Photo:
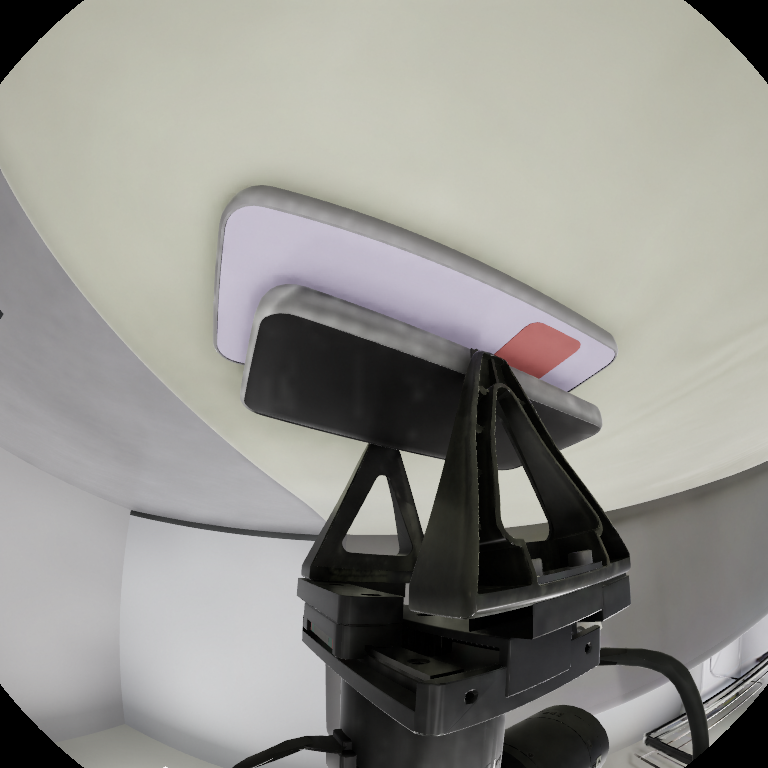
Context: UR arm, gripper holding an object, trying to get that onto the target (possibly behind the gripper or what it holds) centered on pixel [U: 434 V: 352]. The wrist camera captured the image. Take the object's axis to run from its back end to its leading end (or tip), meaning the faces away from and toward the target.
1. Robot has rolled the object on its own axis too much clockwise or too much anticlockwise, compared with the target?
clockwise

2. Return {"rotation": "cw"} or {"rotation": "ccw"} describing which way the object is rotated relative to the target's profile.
{"rotation": "cw"}

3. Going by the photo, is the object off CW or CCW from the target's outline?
It's off 2° CW.

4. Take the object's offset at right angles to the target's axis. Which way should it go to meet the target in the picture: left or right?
Right

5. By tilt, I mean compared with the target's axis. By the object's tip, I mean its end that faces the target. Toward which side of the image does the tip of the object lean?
Right

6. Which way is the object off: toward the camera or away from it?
Away from the camera, 24.8 mm.

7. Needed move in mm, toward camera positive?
24.8 mm
